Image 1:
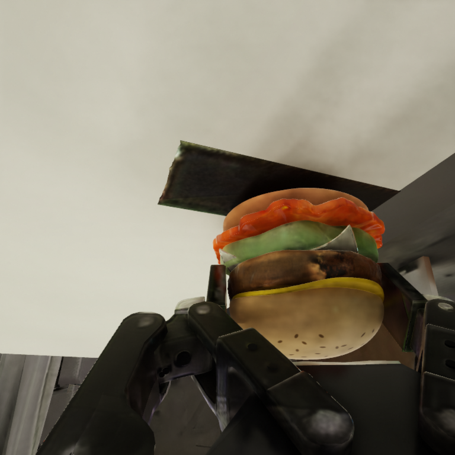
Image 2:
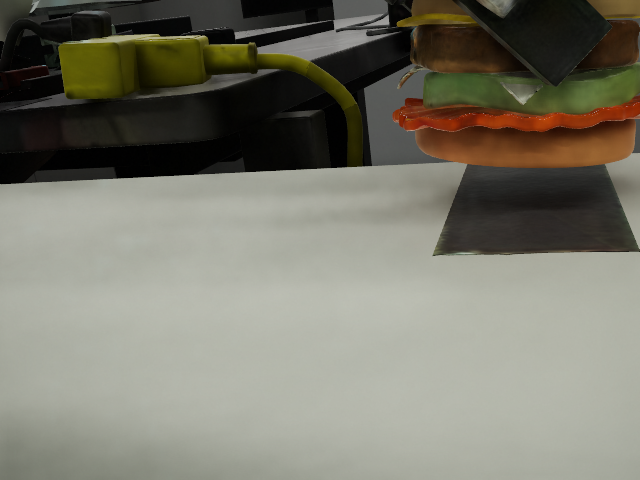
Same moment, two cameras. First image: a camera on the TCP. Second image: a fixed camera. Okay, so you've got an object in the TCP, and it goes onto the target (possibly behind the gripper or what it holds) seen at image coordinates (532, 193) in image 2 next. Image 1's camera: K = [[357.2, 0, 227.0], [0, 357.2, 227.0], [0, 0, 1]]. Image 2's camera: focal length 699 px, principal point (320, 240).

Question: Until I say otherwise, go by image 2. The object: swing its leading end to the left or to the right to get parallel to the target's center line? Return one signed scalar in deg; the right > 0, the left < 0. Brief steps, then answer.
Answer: Leading end at (520, 148)
20 mm back along its center line: (523, 87)
If it were straight, that would be at (518, 87)
The difference has a component of 5.7 px to the right
At about 3.23 px/mm, that's 5.7 / 3.23 = 1.8 mm
Its back end leans asin(1.8 / 20) = 5° that way, so its leading end points to the left
So: +5

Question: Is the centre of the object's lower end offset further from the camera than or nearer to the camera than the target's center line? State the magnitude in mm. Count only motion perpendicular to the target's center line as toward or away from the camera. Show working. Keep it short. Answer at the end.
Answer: Image 2: leading end at (520, 148), target at (532, 193)
Image 1: leading end at (291, 220), target at (276, 198)
Let g be the gap along the axis, d the offset away from image 2's camera, and s the offset to the right in image 2
s ≈ -3.3 mm
In image 2 it looks 15.2 mm out along the axis: 0.96 g + 0.27 d = 15.2
In image 1 it looks 6.1 mm across the axis (right is positive): 0.88 d - 0.48 s = 6.1
Solving: g = 14.4 mm, d = 5.1 mm
So: 5.1 mm further

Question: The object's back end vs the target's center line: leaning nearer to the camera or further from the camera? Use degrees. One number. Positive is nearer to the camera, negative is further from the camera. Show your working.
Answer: If it were straight, the object would be seen about 78° from end-on
It's seen about 80° from end-on
Its back end leans 80 - 78 = 2° further from the camera, so its leading end points nearer to the camera
So: -2
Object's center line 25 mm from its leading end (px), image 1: (297, 269)
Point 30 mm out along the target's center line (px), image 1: (282, 250)
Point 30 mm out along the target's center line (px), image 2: (529, 102)
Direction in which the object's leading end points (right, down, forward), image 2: [0.03, 0.96, 0.29]
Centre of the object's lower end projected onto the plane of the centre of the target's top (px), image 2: (521, 190)
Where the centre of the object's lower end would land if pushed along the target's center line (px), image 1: (288, 196)

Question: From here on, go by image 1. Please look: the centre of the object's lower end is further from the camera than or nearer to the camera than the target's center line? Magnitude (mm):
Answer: 0.3 mm nearer
